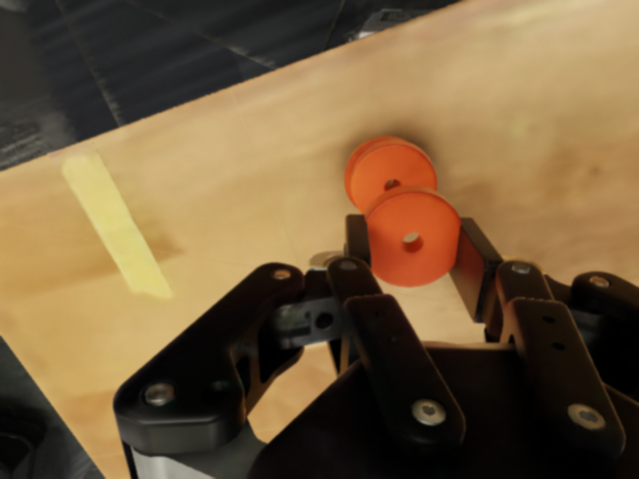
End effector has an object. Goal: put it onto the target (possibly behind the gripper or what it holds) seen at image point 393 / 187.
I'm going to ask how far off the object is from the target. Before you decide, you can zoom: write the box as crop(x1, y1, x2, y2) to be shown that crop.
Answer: crop(280, 90, 500, 310)
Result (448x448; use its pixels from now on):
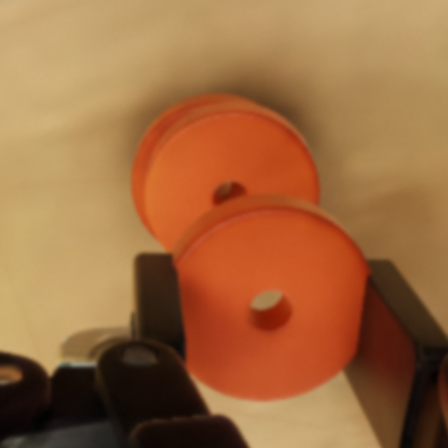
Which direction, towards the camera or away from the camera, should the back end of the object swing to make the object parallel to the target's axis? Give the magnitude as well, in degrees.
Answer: Away, 2 degrees
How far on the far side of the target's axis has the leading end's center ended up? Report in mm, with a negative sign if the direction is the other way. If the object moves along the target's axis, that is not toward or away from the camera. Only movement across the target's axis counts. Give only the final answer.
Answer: 8
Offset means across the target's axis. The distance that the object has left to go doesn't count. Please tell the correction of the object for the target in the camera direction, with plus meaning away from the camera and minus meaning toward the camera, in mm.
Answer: -8 mm
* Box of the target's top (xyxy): [144, 111, 320, 278]
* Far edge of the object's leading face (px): [270, 377]
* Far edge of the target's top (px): [240, 278]
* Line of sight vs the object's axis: 23 degrees
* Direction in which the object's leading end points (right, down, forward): [0.03, -0.37, 0.93]
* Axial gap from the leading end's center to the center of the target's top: 30 mm
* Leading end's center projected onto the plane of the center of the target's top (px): [252, 231]
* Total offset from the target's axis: 9 mm
